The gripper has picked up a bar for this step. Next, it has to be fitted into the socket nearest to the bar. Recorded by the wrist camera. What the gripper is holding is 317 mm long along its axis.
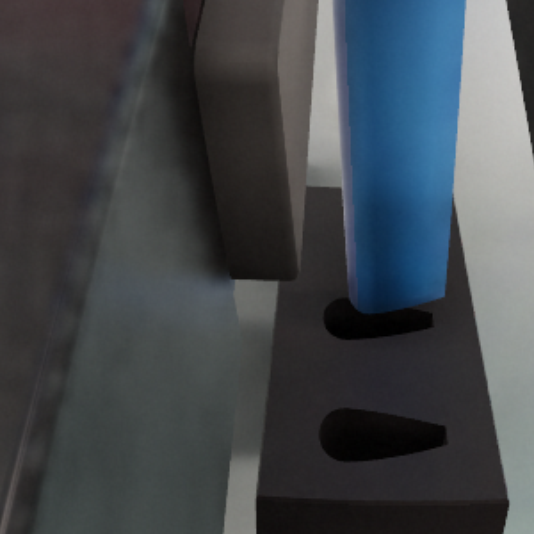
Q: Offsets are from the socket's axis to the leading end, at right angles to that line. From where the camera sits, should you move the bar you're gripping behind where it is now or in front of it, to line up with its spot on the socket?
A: In front
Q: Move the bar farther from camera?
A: No
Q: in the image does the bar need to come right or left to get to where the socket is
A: left
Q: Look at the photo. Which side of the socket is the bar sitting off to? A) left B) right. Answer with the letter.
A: B
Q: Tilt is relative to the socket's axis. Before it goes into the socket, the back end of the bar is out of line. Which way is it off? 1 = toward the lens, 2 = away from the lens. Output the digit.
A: 1
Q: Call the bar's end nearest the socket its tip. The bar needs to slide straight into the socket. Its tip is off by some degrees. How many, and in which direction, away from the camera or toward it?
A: 22.1 degrees, away from the camera.
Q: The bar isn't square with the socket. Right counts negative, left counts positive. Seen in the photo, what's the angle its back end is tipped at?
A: 2.2°
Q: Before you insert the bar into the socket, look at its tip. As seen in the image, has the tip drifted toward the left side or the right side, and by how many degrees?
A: The right side, 2.2 degrees
